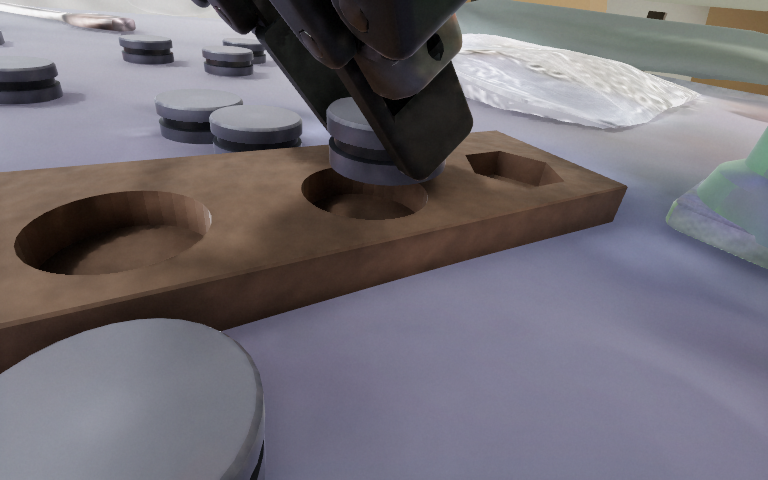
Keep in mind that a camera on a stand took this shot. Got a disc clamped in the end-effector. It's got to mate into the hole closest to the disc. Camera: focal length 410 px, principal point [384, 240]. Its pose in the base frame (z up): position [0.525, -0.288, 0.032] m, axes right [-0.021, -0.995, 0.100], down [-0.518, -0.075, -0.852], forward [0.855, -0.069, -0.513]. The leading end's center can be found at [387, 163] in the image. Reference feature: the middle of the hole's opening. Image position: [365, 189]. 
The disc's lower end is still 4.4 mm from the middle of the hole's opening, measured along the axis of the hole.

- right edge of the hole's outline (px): [428, 195]
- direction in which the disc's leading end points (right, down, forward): [-0.04, 0.84, 0.55]
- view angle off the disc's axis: 67 degrees
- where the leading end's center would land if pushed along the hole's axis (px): [385, 177]
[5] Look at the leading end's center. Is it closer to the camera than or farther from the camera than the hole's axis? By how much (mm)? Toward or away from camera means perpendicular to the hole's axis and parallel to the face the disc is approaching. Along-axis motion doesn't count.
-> 10 mm farther
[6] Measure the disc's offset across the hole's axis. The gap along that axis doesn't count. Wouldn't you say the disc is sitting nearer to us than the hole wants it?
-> No
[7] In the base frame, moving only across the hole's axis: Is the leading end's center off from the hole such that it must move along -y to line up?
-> no
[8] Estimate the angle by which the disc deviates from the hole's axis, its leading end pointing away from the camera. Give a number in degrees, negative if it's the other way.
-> 2
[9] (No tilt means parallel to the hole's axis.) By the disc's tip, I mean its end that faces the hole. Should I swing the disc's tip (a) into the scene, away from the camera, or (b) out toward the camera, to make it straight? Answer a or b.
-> b
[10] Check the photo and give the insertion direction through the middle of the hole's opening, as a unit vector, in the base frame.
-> [0.00, 0.00, -1.00]
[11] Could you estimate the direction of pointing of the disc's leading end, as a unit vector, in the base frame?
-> [0.04, -0.06, -1.00]
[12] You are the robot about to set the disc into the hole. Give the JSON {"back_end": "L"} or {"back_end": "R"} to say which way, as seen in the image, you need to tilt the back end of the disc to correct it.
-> {"back_end": "R"}
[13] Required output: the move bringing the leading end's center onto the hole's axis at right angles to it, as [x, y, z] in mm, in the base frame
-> [-9.8, 5.9, 0.0]
